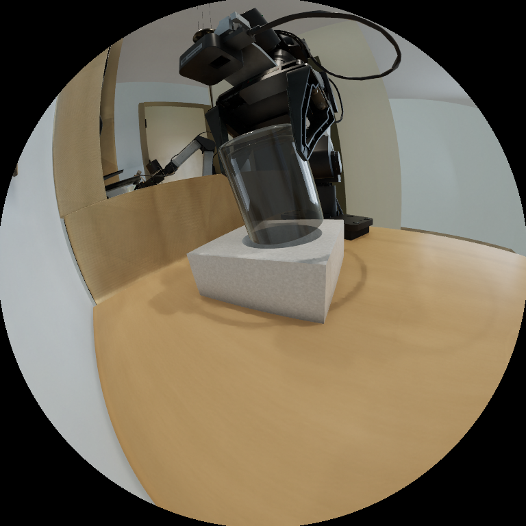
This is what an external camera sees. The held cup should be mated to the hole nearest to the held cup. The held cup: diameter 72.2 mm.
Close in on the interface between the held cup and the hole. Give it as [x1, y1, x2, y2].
[200, 140, 370, 310]
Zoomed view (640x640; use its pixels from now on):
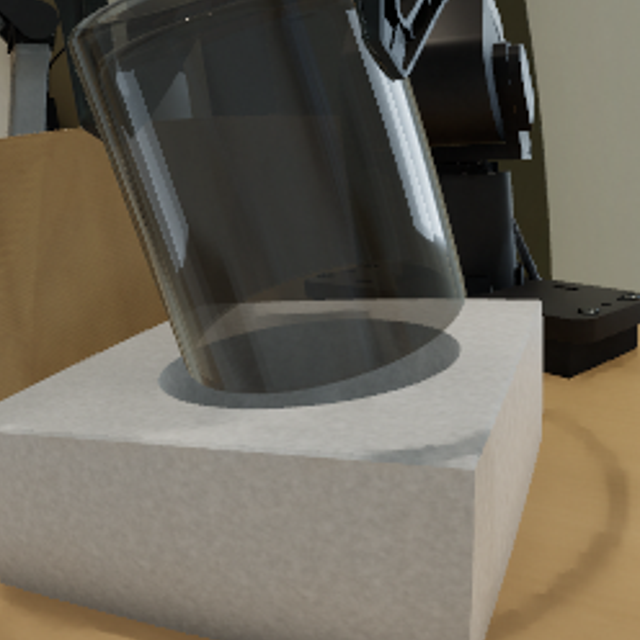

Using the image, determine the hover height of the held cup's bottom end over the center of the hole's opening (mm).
9.4 mm

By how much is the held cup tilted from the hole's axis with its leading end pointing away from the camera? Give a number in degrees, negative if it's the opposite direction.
10

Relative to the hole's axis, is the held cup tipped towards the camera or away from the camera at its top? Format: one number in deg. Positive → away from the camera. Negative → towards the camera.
-10

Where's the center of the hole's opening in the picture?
(308, 355)

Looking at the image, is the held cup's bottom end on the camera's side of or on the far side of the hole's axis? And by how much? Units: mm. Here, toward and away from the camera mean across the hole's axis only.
Unclear from this view: somewhere between 4.0 mm to the camera's side and 7.0 mm to the far side. I'd look again from closer, or from another side.

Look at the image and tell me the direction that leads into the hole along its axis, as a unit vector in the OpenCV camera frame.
[0.15, 0.91, 0.40]

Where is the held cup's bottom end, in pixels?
(322, 316)

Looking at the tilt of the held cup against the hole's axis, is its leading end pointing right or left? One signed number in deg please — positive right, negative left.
9

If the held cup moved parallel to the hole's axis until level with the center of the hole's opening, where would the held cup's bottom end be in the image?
(326, 352)

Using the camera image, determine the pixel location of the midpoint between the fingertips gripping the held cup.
(228, 88)
